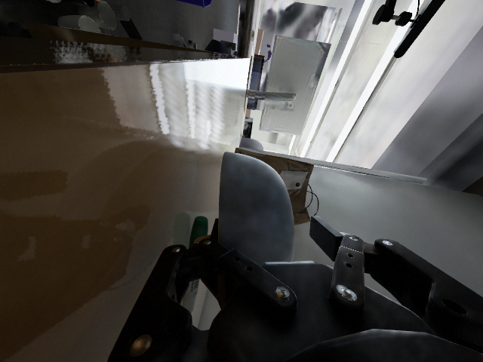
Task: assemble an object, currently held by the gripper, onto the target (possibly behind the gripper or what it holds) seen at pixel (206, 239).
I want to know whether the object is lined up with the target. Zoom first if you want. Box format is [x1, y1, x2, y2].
[110, 122, 350, 362]
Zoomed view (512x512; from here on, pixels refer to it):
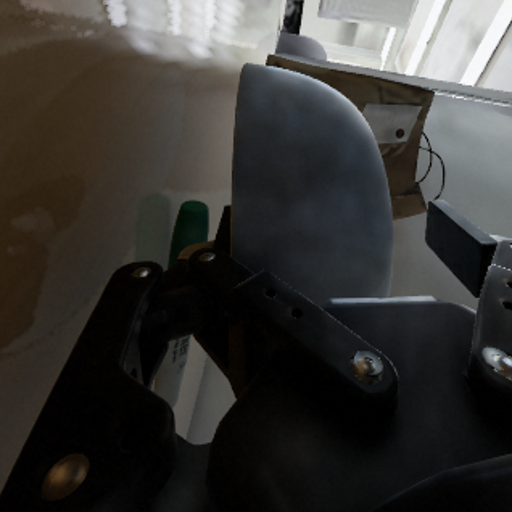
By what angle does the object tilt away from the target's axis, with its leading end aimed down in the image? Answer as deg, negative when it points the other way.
10.7
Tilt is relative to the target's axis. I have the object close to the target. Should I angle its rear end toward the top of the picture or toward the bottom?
Bottom
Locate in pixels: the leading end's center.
(247, 213)
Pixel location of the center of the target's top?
(204, 250)
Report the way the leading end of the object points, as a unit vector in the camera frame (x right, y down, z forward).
[-1.00, 0.01, -0.03]
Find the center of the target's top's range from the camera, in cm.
20.4 cm
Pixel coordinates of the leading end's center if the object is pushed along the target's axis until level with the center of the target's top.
(214, 207)
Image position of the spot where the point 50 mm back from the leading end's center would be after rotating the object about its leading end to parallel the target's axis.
(331, 229)
